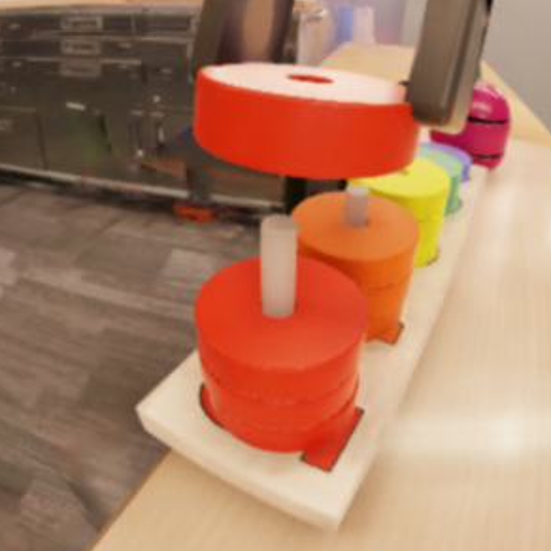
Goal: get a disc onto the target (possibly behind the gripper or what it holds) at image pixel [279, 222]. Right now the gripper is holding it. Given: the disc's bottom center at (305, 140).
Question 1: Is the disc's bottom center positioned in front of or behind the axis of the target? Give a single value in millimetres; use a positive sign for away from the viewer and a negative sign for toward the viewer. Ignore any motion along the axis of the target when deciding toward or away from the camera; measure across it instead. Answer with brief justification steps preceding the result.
Bottom at (305, 140), target at (279, 222)
Gap along the axis ≈ 17.1 mm
Pushed straight on, it lands at (300, 227)
Its miss has a component of 4.3 px toward the viewer
Scale that way ≈ 2.87 px/mm
Offset = 4.3 / 2.87 = 1.5 mm
So: -1.5
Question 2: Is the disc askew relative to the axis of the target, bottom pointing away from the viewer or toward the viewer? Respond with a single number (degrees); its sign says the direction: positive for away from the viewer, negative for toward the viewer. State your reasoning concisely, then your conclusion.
Bottom at (305, 140)
10 mm back along its center line: (311, 80)
If it were straight, that would be at (309, 81)
The difference has a component of 1.3 px away from the viewer
At about 1.43 px/mm, that's 1.3 / 1.43 = 0.9 mm
Its upper end leans asin(0.9 / 10) = 5° that way, so its bottom points toward the viewer
So: -5
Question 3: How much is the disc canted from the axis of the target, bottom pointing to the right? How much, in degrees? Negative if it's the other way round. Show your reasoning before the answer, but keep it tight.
Bottom at (305, 140)
10 mm back along its center line: (311, 80)
If it were straight, that would be at (309, 81)
The difference has a component of 3.0 px to the right
At about 6.25 px/mm, that's 3.0 / 6.25 = 0.5 mm
Its upper end leans asin(0.5 / 10) = 3° that way, so its bottom points to the left
So: -3
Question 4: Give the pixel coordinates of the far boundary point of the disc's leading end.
(303, 115)
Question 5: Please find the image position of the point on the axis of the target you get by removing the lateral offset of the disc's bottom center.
(282, 135)
